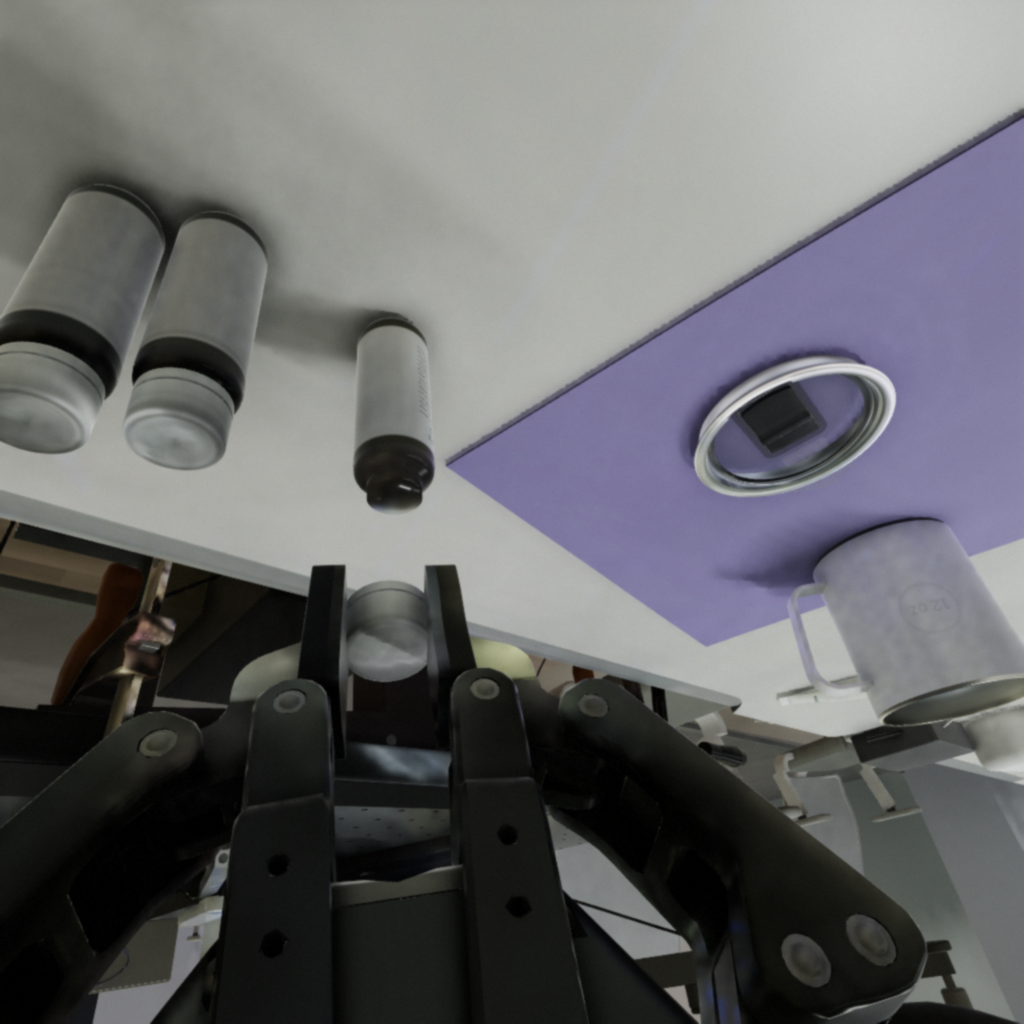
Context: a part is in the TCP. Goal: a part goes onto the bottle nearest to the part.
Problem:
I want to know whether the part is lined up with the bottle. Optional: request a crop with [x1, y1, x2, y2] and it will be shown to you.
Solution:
[240, 460, 540, 760]
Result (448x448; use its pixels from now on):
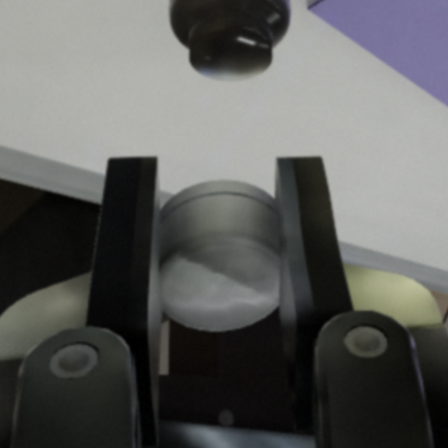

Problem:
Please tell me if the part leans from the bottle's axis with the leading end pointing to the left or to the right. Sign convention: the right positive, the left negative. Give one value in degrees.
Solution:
-1.0

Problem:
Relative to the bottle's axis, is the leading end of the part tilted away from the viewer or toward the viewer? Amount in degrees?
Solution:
20.9° away

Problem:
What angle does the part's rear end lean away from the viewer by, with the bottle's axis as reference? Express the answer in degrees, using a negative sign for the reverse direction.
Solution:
-20.9

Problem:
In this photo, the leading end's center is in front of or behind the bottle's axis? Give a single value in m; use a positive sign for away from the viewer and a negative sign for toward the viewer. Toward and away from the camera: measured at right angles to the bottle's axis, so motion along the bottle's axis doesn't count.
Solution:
-0.0038

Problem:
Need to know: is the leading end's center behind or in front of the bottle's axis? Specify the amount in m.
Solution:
0.0038 m in front
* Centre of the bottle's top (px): [231, 57]
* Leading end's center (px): [220, 227]
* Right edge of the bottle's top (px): [273, 57]
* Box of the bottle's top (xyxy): [188, 32, 272, 81]
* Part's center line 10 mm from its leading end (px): [221, 271]
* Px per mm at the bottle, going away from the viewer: 3.1
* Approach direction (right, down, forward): [-0.12, -0.82, 0.57]
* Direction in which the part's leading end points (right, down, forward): [-0.18, -0.56, 0.81]
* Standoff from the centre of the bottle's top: 0.0381 m
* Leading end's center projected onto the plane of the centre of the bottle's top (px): [219, 46]
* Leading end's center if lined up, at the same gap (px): [233, 236]
